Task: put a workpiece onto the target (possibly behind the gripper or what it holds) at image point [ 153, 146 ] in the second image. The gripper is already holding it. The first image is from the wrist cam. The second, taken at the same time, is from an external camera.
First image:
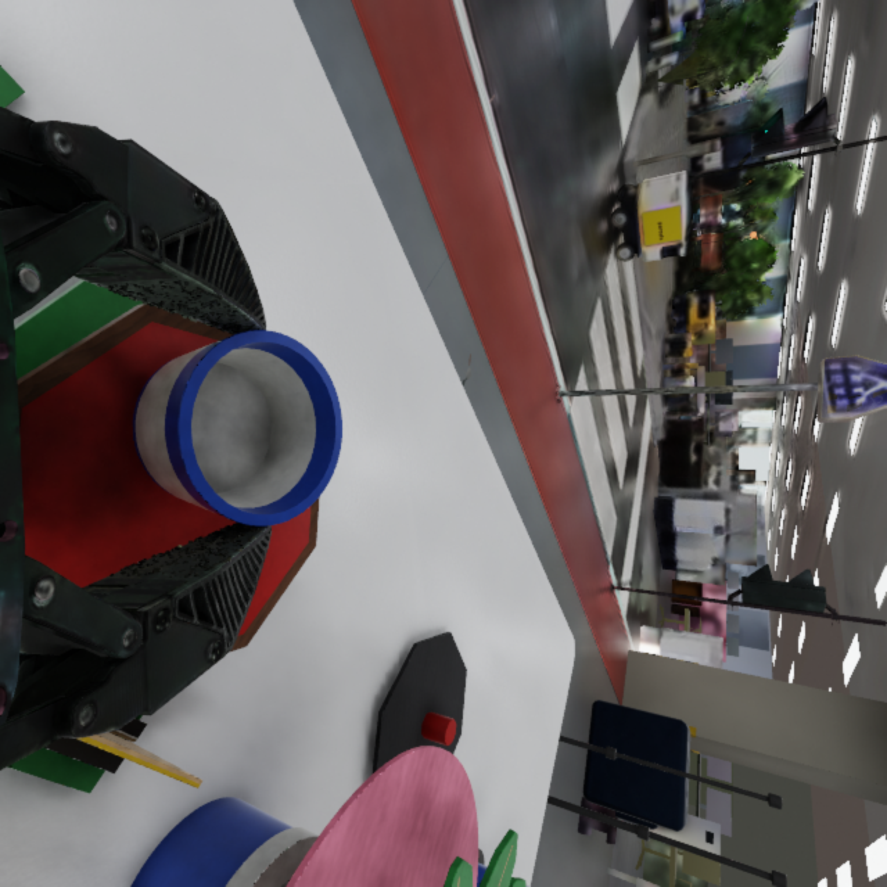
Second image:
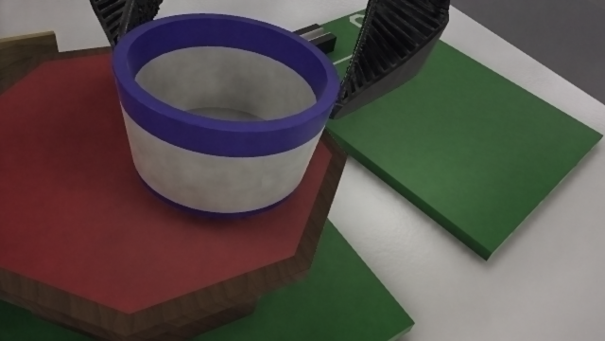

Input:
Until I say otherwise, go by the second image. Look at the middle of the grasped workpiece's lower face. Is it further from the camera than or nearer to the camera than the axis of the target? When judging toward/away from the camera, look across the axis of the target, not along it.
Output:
nearer
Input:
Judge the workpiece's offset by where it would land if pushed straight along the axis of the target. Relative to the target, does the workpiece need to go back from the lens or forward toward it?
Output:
Back from the lens, 9.6 mm.
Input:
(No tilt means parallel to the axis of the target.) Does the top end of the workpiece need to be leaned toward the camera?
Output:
Yes
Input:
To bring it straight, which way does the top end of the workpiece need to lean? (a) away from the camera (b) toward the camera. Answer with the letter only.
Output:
b
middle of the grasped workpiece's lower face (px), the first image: [211, 428]
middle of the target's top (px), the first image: [202, 492]
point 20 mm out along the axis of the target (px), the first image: [236, 495]
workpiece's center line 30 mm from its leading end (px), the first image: [259, 428]
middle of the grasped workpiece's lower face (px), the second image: [221, 157]
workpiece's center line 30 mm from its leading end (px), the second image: [228, 85]
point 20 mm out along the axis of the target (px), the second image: [151, 102]
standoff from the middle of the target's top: 4.0 mm
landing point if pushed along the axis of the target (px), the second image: [220, 165]
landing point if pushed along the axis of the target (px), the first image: [204, 428]
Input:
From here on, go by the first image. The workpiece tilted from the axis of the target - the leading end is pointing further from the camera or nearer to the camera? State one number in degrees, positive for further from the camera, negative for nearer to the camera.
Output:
+4
